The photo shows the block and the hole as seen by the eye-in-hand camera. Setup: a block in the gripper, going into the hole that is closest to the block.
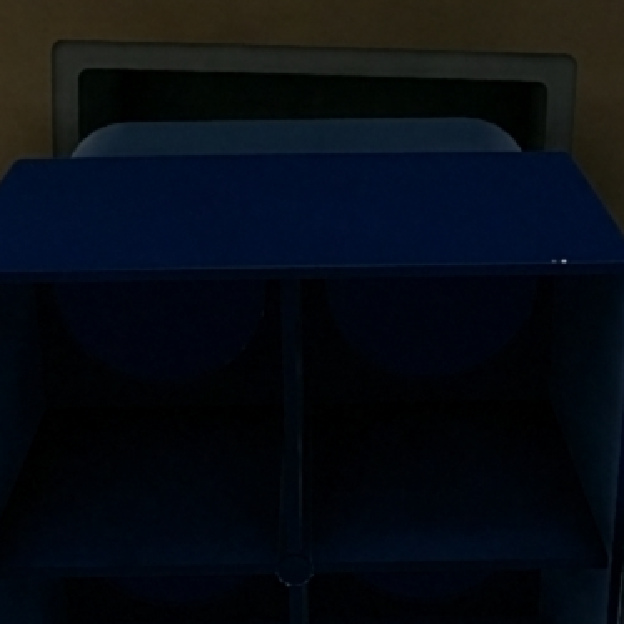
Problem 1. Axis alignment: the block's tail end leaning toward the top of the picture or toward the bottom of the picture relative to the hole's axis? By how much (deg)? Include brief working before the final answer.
Leading end at (300, 335)
50 mm back along its center line: (297, 530)
If it were straight, that would be at (258, 451)
The difference has a component of 80.6 px toward the bottom of the picture
At about 9.46 px/mm, that's 80.6 / 9.46 = 8.5 mm
Its tail end leans asin(8.5 / 50) = 10° that way, so its leading end points toward the top of the picture
Final answer: 10° down
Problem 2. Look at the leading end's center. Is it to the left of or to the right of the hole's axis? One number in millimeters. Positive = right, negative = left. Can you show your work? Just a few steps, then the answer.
Leading end at (300, 335), hole at (306, 305)
Gap along the axis ≈ 6.8 mm
Pushed straight in, it lands at (304, 323)
Its miss has a component of 1.3 px left
Scale that way ≈ 7.08 px/mm
Offset = 1.3 / 7.08 = 0.2 mm
Final answer: -0.2
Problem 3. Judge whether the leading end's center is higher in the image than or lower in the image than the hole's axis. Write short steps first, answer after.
Leading end at (300, 335), hole at (306, 305)
Gap along the axis ≈ 6.8 mm
Pushed straight in, it lands at (304, 323)
Its miss has a component of 18.5 px toward the bottom of the picture
Scale that way ≈ 6.94 px/mm
Offset = 18.5 / 6.94 = 2.7 mm
Final answer: Lower
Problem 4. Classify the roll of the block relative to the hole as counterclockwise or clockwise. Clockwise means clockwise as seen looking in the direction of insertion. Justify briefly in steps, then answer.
Across its leading end, its midline runs from (79, 338) to (521, 331)
Matched to the hole, that would run from (79, 332) to (520, 337)
So it's rolled about 2° counterclockwise
Final answer: Counterclockwise
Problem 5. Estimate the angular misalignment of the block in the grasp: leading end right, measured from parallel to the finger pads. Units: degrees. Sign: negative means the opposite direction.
0
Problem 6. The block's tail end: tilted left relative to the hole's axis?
No
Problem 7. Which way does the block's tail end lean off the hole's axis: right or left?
Right
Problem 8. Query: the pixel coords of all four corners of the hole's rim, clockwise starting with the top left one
(78, 67), (548, 81), (521, 530), (84, 510)
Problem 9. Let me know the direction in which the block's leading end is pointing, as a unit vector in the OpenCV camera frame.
[-0.02, -0.37, 0.93]
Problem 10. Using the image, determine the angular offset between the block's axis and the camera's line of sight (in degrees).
23
